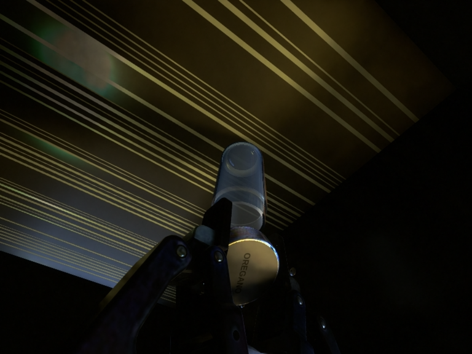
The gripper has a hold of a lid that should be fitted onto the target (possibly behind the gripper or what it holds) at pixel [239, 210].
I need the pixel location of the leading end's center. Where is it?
(237, 258)
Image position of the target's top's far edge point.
(238, 228)
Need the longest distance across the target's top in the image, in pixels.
55 px
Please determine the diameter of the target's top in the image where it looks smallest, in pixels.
39 px
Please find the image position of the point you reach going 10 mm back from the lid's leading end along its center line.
(241, 269)
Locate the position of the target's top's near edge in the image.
(240, 188)
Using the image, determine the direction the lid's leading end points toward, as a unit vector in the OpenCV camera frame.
[-0.26, -0.26, 0.93]
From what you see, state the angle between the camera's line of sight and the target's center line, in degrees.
44.2 degrees
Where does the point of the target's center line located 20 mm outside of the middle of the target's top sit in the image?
(237, 230)
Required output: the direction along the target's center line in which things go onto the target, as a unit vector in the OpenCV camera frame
[0.05, -0.58, 0.81]
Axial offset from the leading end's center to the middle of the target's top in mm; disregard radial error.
42.2 mm
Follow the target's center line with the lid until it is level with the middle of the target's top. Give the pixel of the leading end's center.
(239, 210)
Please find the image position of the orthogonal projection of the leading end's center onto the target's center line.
(236, 258)
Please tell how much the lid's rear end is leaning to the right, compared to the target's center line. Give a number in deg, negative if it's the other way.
17.1
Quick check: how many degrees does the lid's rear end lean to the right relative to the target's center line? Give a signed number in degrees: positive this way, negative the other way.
17.1
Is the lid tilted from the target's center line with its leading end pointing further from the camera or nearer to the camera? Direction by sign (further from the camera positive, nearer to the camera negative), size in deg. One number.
20.8
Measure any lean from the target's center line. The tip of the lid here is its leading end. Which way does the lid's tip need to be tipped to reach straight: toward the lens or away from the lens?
Toward the lens, by 20.8°.
